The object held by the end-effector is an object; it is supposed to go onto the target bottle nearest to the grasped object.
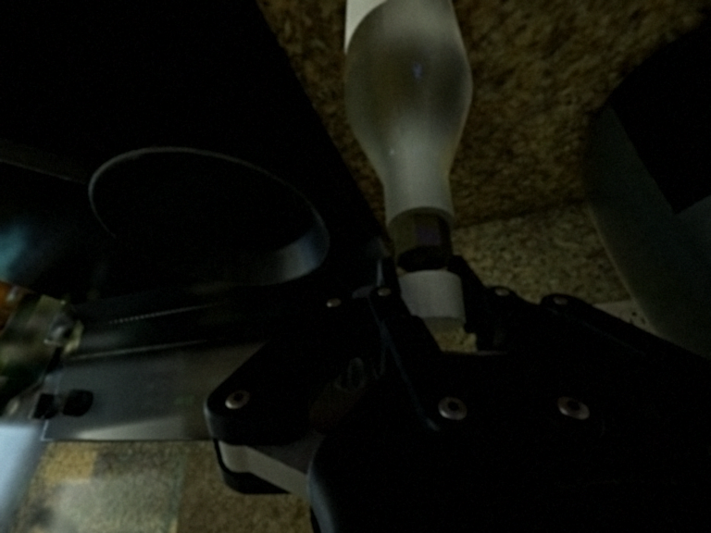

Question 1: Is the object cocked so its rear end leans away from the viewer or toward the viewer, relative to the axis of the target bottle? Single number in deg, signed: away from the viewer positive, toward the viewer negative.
5

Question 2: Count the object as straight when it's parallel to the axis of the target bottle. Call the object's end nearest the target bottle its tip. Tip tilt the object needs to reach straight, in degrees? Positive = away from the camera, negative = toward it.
+5°

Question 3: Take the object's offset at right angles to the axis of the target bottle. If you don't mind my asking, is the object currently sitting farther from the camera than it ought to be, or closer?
farther

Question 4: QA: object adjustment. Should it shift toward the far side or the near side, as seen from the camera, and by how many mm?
Near side, 11 mm

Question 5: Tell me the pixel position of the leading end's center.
(425, 284)

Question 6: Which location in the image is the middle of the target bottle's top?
(424, 260)

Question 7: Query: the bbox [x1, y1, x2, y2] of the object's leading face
[391, 270, 460, 296]

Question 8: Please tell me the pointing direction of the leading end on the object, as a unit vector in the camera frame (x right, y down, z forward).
[-0.01, -0.90, 0.43]

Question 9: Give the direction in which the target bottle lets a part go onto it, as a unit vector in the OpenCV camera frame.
[0.01, -0.87, 0.50]

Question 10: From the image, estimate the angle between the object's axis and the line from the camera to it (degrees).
68°

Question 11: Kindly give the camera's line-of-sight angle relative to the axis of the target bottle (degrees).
60°

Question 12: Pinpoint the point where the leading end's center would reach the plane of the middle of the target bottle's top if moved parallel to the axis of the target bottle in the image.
(424, 272)

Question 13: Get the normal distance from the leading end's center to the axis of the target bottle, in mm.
11 mm
